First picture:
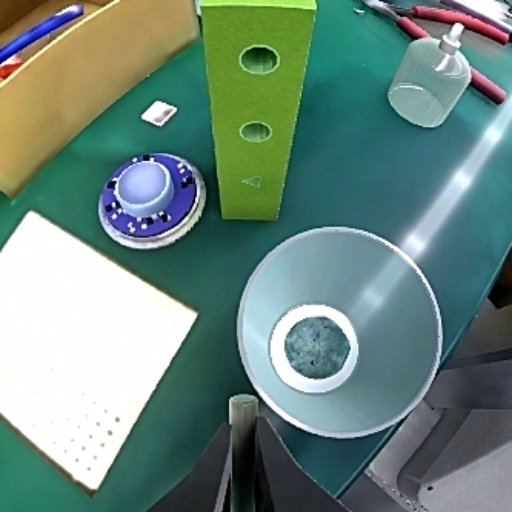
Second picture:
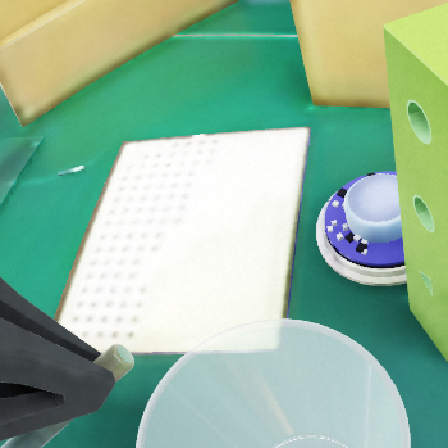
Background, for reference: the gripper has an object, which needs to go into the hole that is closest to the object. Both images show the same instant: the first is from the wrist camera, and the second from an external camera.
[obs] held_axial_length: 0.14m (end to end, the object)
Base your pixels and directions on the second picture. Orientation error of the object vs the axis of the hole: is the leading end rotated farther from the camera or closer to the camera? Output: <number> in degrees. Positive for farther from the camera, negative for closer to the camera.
-15
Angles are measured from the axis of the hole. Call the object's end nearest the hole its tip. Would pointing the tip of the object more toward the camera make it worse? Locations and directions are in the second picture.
Yes
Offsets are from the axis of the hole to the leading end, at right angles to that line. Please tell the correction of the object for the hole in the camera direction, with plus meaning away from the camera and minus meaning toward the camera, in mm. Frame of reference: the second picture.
-1.3 mm
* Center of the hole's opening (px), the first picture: [255, 132]
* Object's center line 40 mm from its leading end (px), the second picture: [41, 428]
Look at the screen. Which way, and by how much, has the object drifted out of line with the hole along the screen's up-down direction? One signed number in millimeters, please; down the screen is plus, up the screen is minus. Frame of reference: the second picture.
-1.9 mm
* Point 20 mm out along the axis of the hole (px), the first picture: [255, 175]
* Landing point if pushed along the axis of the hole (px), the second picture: [419, 208]
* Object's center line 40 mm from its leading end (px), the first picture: [242, 508]
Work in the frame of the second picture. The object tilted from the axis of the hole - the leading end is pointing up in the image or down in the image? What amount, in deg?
Up, 12°
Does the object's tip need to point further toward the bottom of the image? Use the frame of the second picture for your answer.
Yes
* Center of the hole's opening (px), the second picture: [423, 213]
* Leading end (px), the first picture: [243, 398]
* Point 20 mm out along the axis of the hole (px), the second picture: [363, 243]
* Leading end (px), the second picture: [125, 354]
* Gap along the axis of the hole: 94.6 mm
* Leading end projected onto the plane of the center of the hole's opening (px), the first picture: [249, 131]
